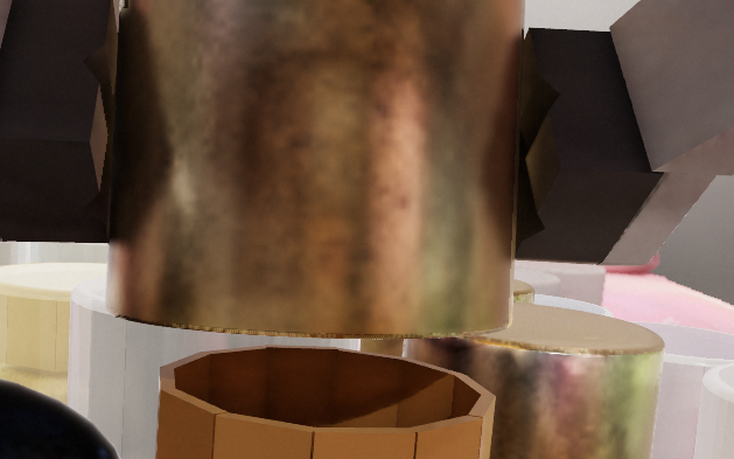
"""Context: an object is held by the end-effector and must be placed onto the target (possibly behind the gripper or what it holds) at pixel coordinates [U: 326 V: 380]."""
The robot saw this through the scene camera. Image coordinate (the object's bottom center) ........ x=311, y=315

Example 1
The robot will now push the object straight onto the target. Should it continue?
Not yet. Tilt the object's rear end 4.7° towards the camera, pivoting on its bottom. Shift the object 2.0 mm right. Then guide it straight on.
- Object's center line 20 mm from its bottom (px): x=319, y=115
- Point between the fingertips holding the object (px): x=311, y=207
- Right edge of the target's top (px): x=493, y=390
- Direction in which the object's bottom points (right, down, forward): [-0.04, 1.00, 0.05]
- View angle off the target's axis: 75.8°
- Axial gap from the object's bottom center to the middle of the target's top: 6.6 mm
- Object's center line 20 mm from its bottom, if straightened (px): x=325, y=114
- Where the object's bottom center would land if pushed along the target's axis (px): x=307, y=378
